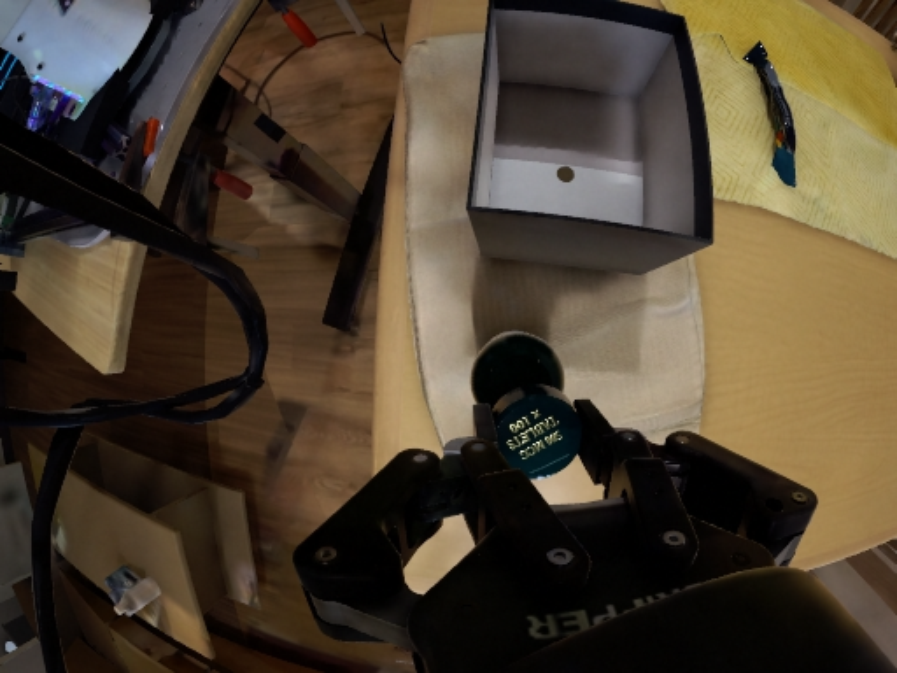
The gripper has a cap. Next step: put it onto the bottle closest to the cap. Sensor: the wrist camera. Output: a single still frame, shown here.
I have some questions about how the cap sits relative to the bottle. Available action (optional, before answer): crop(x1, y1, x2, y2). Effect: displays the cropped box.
crop(400, 290, 640, 530)
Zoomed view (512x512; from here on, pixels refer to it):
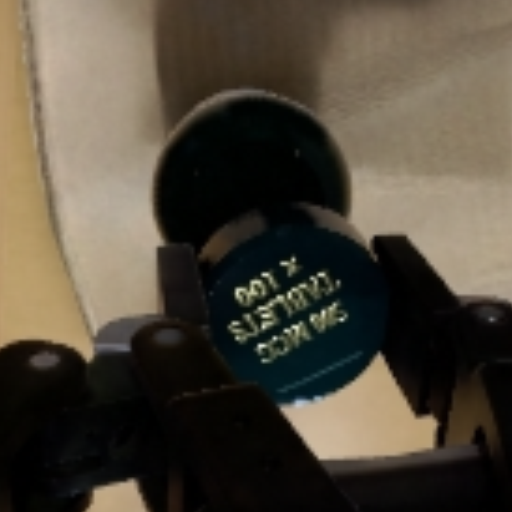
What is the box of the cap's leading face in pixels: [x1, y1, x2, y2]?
[188, 201, 376, 373]
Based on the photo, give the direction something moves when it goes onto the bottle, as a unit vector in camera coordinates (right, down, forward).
[0.14, -0.02, 0.99]
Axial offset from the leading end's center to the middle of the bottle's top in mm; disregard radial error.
Unclear when looking along the axis: about 3 to 21 mm. A side view would settle it.
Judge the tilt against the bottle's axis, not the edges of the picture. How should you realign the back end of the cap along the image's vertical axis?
Tilt it up
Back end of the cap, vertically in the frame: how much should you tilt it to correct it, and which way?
12°, up
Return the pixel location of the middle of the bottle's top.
(256, 211)
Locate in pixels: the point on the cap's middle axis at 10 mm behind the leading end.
(291, 314)
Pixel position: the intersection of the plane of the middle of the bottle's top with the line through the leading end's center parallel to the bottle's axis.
(280, 281)
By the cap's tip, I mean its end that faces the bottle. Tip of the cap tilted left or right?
Left
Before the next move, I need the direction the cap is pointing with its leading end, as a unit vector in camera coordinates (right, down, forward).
[0.05, -0.22, 0.97]
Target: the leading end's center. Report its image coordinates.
(283, 291)
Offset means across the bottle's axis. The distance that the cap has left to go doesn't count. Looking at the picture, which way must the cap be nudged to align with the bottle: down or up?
Up
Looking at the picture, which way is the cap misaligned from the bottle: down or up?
Down
